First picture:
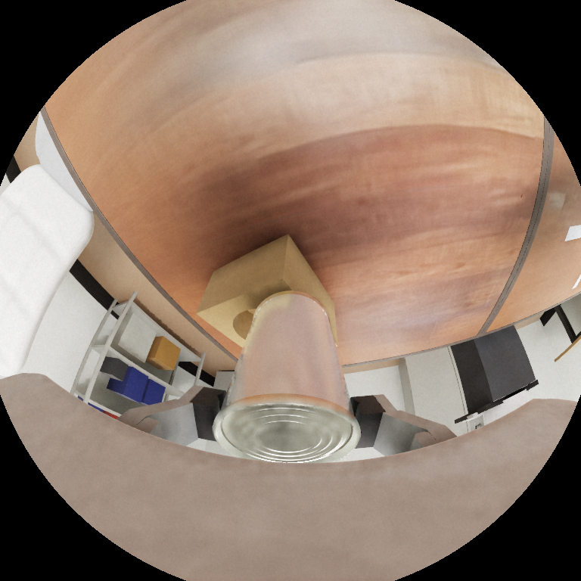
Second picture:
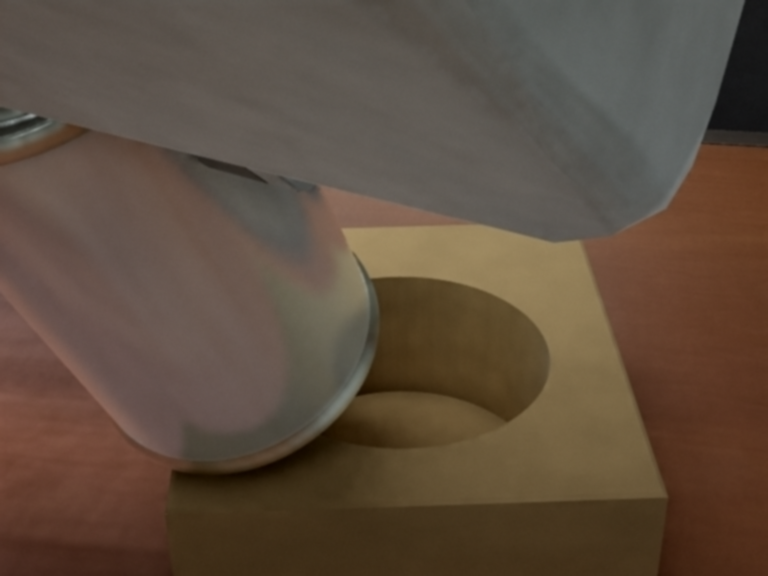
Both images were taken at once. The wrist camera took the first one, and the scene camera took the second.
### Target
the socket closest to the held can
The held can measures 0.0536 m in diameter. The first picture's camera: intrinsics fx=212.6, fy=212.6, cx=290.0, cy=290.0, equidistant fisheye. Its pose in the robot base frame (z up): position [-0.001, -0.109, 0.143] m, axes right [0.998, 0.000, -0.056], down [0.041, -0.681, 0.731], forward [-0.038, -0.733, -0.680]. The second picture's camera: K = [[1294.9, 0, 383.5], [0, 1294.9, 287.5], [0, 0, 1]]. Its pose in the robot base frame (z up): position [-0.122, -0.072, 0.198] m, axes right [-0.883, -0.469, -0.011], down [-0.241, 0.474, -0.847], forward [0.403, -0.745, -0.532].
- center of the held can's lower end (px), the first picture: (291, 326)
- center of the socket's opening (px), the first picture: (267, 330)
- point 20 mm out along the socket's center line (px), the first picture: (264, 351)
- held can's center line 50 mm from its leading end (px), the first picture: (289, 377)
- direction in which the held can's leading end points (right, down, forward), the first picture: [0.02, -0.34, 0.94]
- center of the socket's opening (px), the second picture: (401, 354)
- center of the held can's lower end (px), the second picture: (239, 343)
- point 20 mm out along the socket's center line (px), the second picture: (400, 267)
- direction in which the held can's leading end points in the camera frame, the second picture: [0.25, 0.55, 0.80]
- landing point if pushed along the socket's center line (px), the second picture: (243, 396)
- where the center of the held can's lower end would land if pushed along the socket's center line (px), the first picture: (292, 312)
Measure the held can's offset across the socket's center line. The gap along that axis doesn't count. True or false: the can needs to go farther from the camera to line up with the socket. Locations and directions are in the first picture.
True
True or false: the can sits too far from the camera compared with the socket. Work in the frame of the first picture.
False
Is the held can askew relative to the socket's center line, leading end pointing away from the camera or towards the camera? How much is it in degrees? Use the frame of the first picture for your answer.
away, 27°
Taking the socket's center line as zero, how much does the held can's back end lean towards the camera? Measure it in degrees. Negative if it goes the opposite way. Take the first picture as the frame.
+27
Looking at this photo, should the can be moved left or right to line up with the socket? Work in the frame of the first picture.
It should be moved left.
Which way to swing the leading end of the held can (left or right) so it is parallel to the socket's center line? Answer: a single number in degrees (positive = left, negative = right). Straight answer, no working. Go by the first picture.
+1
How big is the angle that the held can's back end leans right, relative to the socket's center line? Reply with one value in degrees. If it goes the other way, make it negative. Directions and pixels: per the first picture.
-1
